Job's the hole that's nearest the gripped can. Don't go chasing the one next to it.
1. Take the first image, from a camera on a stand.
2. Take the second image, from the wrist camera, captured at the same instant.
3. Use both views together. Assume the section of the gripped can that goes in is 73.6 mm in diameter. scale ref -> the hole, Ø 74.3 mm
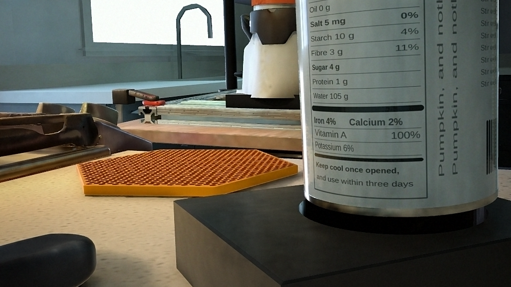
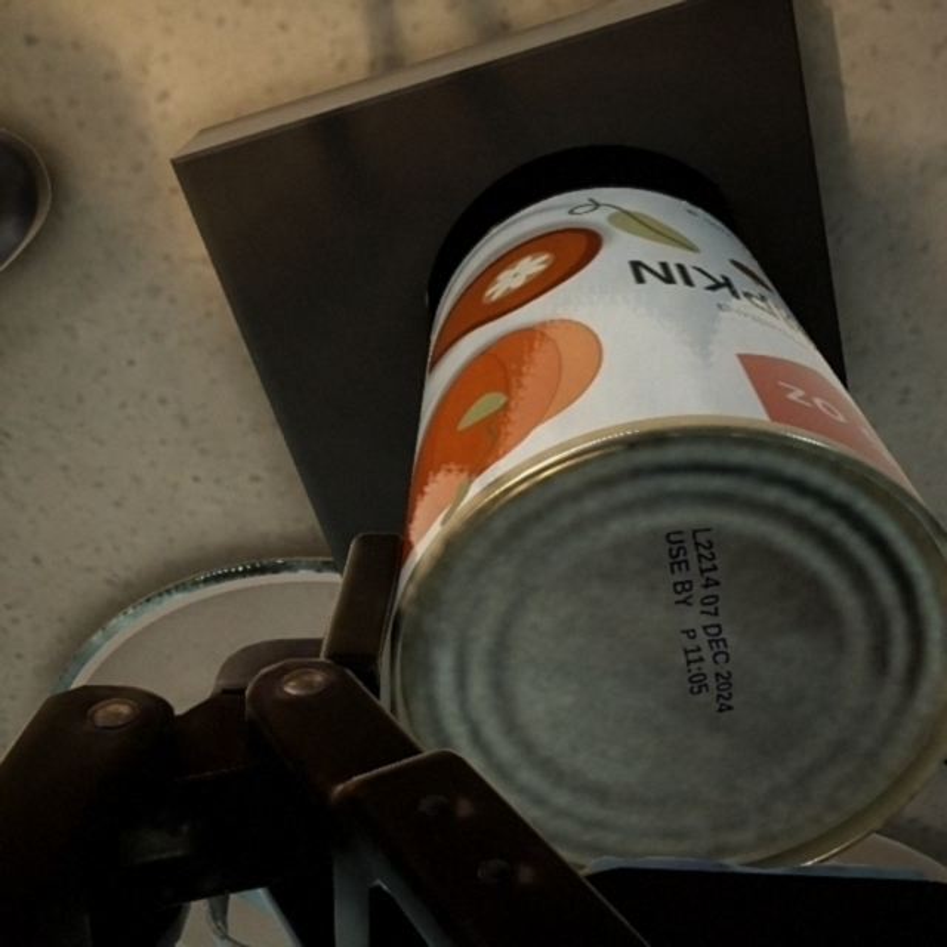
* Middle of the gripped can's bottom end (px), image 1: (397, 192)
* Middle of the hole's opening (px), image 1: (390, 207)
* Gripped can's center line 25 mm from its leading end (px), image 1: (395, 129)
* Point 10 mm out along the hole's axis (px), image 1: (390, 183)
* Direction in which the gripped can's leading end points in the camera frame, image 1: [0.06, 0.99, 0.14]
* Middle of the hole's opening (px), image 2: (596, 319)
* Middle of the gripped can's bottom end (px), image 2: (602, 357)
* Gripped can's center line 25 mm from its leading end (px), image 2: (613, 405)
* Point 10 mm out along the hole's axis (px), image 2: (601, 336)
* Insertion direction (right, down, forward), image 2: [-0.02, -0.47, 0.88]
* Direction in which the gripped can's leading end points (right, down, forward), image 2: [0.01, -0.47, 0.88]
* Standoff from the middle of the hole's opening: 7.6 mm
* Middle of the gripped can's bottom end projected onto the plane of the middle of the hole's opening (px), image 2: (598, 344)
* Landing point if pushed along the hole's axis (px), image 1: (397, 210)
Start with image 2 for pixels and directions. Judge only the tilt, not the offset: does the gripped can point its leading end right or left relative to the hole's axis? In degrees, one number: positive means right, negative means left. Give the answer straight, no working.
2
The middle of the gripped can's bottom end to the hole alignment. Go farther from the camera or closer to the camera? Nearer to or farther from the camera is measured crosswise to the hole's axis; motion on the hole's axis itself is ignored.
Closer
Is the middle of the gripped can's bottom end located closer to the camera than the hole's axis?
No
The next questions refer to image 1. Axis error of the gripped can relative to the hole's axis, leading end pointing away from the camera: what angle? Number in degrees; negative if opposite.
1
